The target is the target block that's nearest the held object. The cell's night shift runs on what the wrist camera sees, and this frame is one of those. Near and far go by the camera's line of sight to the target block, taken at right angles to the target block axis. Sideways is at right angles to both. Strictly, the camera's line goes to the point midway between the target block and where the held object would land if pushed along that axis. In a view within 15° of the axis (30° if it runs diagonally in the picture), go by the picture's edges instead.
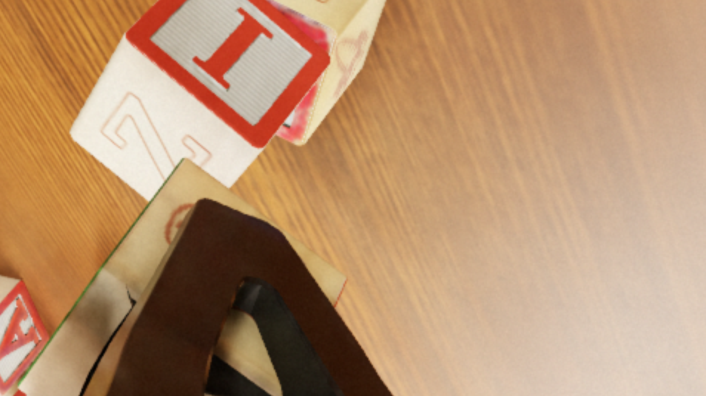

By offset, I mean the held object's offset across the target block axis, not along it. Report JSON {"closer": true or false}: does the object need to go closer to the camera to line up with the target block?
{"closer": false}

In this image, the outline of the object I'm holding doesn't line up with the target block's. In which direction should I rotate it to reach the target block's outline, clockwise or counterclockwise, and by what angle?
Clockwise, 2°.

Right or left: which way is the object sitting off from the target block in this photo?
right

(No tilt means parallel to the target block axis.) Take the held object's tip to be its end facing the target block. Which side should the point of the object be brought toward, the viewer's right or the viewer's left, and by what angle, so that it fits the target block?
The viewer's right, 3°

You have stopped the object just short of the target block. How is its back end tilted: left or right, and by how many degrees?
Right, 3°

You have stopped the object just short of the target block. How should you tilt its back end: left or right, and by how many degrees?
Left, 3°

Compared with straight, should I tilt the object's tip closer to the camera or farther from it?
Closer to the camera.

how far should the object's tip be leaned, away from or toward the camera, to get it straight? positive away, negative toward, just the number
-14°
